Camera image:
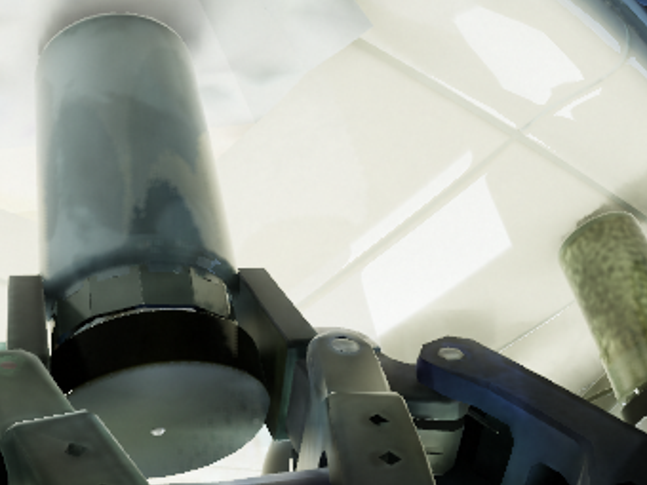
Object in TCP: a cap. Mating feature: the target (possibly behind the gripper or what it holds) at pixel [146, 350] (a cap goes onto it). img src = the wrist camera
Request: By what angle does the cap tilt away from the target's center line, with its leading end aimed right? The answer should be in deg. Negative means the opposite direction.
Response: -2
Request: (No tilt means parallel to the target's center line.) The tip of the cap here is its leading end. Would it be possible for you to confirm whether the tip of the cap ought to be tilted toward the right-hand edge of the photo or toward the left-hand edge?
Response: It ought to be tilted toward the right-hand edge.
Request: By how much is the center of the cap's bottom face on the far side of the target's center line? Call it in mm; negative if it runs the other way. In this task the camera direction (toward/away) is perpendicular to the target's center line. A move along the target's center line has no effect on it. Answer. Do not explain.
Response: 0
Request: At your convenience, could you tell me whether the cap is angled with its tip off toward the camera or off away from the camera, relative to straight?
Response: Away
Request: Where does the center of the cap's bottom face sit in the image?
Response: (150, 377)
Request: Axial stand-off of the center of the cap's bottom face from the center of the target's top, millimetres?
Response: 6 mm
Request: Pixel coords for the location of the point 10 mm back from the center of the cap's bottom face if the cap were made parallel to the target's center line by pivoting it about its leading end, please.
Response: (154, 423)
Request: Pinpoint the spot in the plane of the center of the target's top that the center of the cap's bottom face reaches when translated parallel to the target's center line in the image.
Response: (147, 350)
